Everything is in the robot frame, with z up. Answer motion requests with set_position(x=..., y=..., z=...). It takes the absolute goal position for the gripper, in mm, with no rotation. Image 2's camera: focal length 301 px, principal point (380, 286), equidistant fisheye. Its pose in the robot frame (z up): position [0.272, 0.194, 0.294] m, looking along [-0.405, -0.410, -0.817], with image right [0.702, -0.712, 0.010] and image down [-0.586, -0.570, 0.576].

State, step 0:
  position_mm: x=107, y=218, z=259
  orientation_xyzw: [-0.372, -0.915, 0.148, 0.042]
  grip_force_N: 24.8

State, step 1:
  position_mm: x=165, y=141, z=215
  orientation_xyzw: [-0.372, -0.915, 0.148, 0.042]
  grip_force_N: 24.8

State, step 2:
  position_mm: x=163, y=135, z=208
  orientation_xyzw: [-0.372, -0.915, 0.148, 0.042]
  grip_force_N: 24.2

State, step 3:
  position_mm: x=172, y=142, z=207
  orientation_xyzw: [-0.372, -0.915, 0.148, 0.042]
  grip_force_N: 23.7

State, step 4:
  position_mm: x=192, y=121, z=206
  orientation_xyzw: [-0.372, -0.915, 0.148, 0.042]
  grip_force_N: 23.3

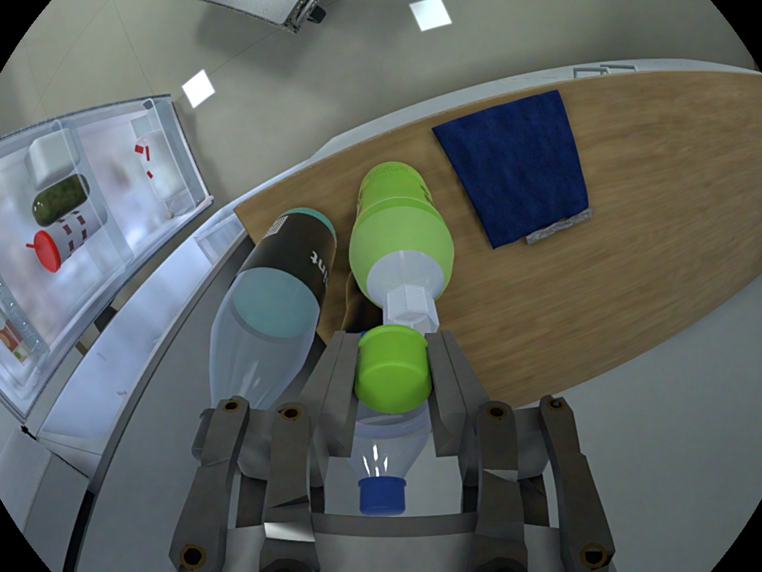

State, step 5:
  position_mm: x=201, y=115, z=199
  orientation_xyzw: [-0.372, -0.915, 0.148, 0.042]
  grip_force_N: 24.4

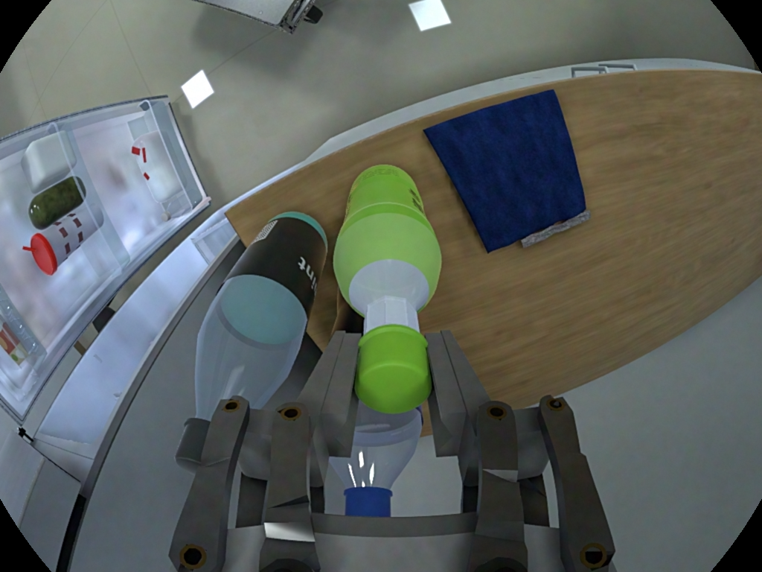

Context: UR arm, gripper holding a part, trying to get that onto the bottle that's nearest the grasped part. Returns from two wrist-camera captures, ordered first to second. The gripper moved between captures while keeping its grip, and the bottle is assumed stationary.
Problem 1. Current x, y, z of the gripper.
x=201, y=115, z=199

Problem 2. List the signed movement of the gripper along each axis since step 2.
x=38, y=-20, z=-9

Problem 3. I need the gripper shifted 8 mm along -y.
set_position(x=201, y=107, z=199)

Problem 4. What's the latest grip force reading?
24.4 N
